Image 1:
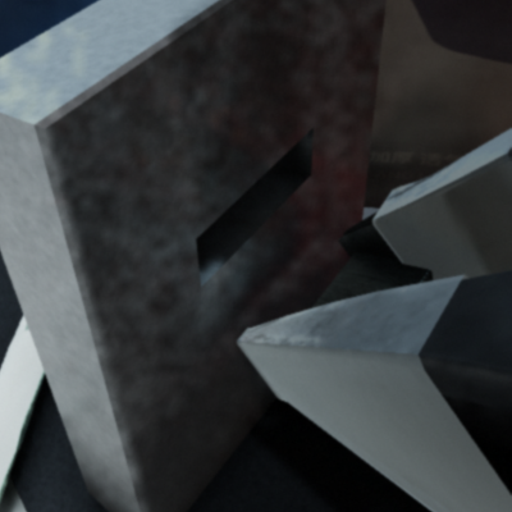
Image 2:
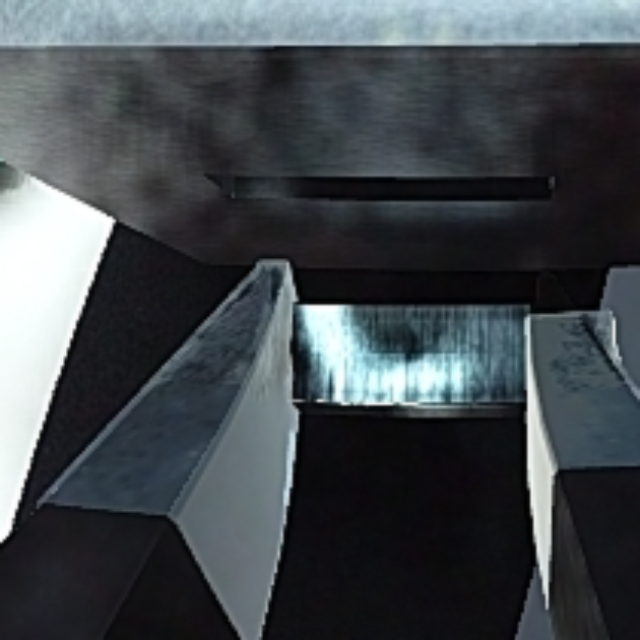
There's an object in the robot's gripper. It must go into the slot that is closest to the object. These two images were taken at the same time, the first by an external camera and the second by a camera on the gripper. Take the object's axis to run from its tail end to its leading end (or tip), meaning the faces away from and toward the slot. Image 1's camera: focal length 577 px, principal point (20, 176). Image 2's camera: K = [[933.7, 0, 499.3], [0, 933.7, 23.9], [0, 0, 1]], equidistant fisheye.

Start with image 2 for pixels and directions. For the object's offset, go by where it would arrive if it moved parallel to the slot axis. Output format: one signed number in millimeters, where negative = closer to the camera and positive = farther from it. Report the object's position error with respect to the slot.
20.9

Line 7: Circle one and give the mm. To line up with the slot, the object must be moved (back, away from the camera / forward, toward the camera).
Forward, toward the camera, 20.9 mm

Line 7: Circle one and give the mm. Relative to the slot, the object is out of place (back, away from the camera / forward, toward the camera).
Back, away from the camera, 20.9 mm

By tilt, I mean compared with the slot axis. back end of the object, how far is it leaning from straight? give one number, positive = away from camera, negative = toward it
-12.8°

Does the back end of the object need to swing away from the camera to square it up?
Yes

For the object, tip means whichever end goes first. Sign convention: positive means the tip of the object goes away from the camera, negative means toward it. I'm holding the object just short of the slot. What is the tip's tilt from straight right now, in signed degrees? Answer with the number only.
12.8

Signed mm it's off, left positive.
-2.9 mm
